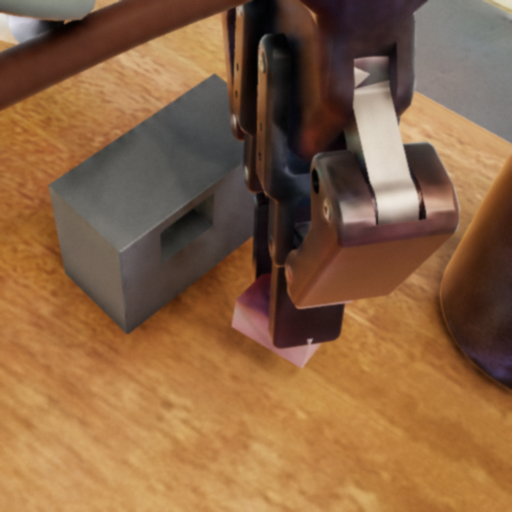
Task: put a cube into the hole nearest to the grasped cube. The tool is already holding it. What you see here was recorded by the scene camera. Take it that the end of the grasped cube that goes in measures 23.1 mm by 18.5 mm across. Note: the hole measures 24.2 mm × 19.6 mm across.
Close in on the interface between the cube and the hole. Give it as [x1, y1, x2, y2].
[100, 120, 330, 350]
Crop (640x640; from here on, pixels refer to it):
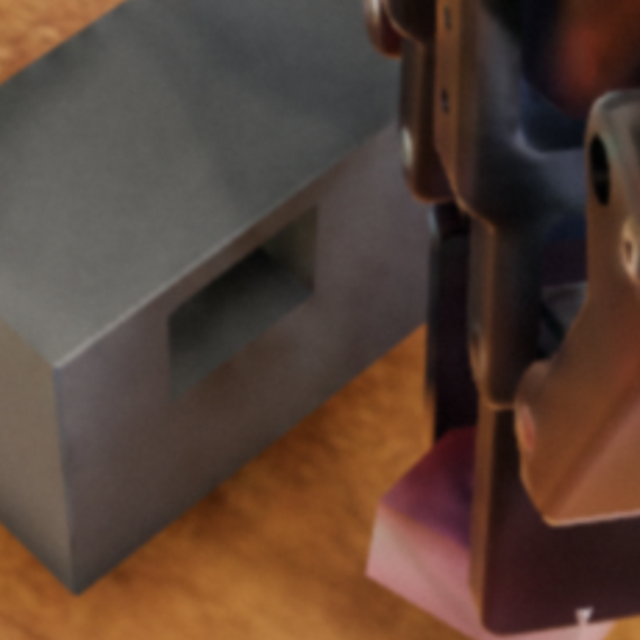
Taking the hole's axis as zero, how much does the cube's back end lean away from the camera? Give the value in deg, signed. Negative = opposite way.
+4
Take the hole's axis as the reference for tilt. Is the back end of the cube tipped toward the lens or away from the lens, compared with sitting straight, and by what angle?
Away from the lens, 4°
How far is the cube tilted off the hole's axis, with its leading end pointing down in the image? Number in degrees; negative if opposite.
+4
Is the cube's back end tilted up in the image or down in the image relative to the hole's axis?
up
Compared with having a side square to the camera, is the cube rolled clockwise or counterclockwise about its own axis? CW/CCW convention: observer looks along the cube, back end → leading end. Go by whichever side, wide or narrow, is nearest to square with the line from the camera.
clockwise
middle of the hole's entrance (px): (243, 303)
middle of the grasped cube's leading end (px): (435, 475)
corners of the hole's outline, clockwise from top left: (167, 313), (318, 201), (313, 294), (170, 403)
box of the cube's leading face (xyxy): [365, 374, 506, 574]
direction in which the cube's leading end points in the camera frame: [-0.77, -0.58, 0.28]
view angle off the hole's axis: 66°
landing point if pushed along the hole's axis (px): (250, 308)
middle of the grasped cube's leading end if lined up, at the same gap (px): (430, 471)
